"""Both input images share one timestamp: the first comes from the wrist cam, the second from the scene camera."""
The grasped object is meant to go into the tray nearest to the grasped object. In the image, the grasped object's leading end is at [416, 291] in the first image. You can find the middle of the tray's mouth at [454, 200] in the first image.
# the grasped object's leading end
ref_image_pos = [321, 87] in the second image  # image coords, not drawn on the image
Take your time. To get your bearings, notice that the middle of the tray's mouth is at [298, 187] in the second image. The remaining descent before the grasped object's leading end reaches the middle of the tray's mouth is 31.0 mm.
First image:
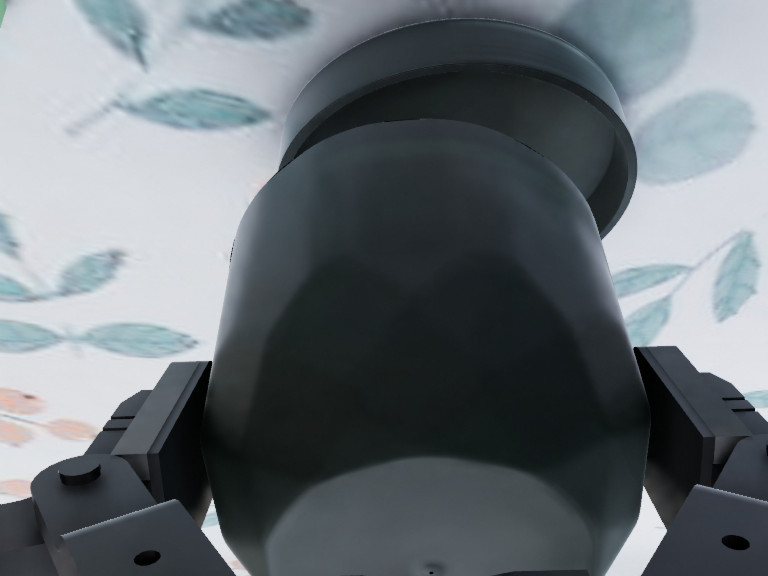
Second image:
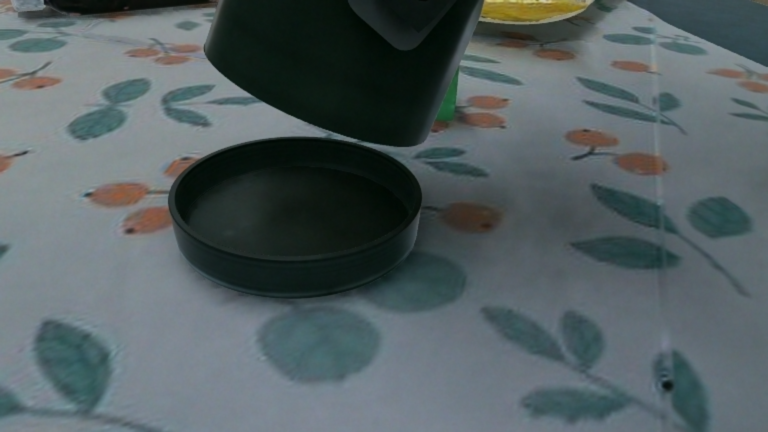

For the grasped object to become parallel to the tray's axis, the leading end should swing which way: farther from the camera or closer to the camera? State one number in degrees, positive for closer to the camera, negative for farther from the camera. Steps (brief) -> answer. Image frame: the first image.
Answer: If it were straight, the grasped object would be seen about 57° from end-on
It's seen about 36° from end-on
Its tail end leans 57 - 36 = 21° closer to the camera, so its leading end points farther from the camera
So: 21
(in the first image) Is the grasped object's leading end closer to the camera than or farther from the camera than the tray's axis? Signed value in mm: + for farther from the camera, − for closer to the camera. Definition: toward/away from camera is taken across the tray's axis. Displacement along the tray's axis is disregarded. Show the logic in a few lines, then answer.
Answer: The first image: leading end at [416, 291], tray at [454, 200]
The second image: leading end at [321, 87], tray at [298, 187]
Let g be the gap along the axis, d the offset away from the first image's camera, and s the offset to the right in the first image
s ≈ -9.9 mm
In the first image it looks 17.8 mm out along the axis: 0.78 g + 0.63 d + 0.02 s = 17.8
In the second image it looks 8.2 mm across the axis (right is positive): -0.99 d + 0.14 s = 8.2
Solving: g = 30.9 mm, d = -9.7 mm
So: -9.7
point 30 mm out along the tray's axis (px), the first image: [465, 308]
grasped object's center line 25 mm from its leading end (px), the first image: [420, 371]
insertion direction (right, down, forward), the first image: [-0.03, -0.83, 0.55]
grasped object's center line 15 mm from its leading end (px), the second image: [337, 45]
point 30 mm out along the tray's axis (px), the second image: [296, 103]
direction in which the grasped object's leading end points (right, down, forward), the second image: [-0.40, 0.82, 0.41]
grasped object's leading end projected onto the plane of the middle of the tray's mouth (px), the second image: [321, 171]
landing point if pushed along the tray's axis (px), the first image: [409, 177]
